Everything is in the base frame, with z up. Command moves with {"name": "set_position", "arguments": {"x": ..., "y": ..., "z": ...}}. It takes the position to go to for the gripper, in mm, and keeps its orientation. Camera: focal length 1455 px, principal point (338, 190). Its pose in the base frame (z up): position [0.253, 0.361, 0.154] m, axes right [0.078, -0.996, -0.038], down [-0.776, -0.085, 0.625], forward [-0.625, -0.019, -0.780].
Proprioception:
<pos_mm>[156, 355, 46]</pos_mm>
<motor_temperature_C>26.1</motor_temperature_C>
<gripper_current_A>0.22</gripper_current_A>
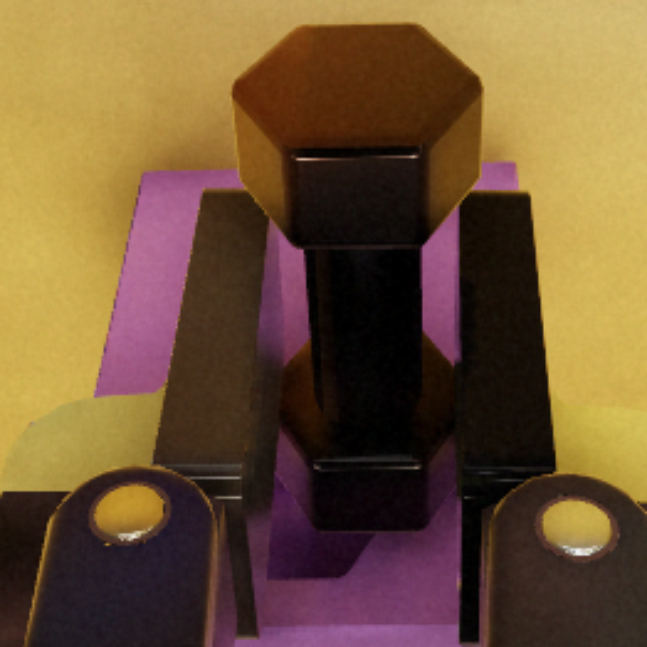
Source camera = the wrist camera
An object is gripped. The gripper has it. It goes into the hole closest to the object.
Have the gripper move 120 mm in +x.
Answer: {"name": "set_position", "arguments": {"x": 276, "y": 355, "z": 46}}

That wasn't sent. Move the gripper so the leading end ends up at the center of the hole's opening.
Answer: {"name": "set_position", "arguments": {"x": 153, "y": 364, "z": 47}}
